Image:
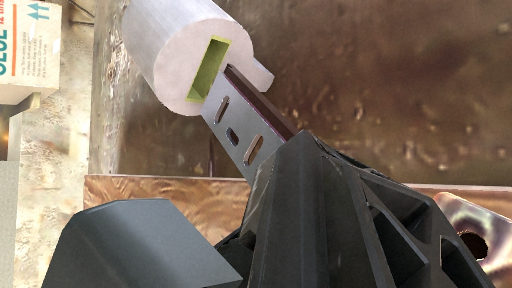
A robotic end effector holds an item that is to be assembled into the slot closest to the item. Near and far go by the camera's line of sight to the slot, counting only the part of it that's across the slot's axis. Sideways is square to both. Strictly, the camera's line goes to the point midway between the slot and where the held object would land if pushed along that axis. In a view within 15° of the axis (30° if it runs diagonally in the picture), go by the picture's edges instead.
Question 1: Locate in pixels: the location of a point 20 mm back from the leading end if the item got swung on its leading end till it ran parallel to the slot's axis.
(241, 119)

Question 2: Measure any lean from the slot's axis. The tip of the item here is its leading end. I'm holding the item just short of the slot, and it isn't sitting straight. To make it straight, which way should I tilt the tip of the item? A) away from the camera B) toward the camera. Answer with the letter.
B

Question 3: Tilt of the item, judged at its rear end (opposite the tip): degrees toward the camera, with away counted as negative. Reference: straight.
8°

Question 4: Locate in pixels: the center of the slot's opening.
(207, 71)

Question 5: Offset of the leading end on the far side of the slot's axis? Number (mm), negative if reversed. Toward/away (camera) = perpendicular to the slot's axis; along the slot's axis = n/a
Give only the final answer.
0.5

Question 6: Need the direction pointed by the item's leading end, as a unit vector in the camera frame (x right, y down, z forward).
[-0.47, -0.58, 0.67]

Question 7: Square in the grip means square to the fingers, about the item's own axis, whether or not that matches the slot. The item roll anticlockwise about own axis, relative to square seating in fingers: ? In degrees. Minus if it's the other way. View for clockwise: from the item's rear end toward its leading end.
1

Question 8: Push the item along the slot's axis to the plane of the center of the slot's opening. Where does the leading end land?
(204, 75)

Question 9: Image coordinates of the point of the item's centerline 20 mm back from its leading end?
(237, 115)

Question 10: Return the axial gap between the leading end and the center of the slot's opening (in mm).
10.4

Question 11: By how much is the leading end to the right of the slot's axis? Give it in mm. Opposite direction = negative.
-2.1

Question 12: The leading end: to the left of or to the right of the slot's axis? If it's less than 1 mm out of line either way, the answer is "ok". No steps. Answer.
left

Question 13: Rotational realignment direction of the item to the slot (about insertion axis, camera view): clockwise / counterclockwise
counterclockwise

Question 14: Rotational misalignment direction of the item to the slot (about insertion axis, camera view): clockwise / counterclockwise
clockwise

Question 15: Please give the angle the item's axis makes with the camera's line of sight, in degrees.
37

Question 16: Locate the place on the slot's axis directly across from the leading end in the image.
(219, 84)

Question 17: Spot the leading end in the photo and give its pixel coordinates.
(215, 89)

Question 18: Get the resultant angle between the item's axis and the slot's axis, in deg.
8
